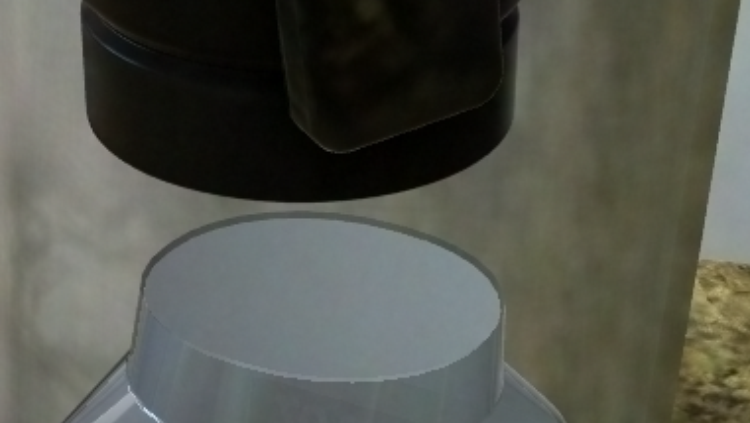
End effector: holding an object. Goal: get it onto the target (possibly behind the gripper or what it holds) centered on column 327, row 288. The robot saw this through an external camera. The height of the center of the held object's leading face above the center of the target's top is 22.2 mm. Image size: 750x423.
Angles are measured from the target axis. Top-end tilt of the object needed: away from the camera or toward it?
The top end needs tilting 3° away from the camera.
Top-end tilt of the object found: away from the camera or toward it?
The top end is tilted 3° toward the camera.
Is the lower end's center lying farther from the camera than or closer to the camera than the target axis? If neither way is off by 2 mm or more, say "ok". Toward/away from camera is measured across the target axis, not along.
ok
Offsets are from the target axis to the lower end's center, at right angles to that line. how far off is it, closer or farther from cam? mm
farther, 1.1 mm
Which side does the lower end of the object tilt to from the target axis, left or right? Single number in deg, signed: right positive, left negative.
4
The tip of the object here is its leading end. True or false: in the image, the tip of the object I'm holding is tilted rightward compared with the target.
True
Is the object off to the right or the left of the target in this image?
The left
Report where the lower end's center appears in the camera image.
(305,108)
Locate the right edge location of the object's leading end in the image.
(515,114)
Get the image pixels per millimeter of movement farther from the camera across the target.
3.9
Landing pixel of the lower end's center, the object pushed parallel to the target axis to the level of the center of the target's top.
(289,281)
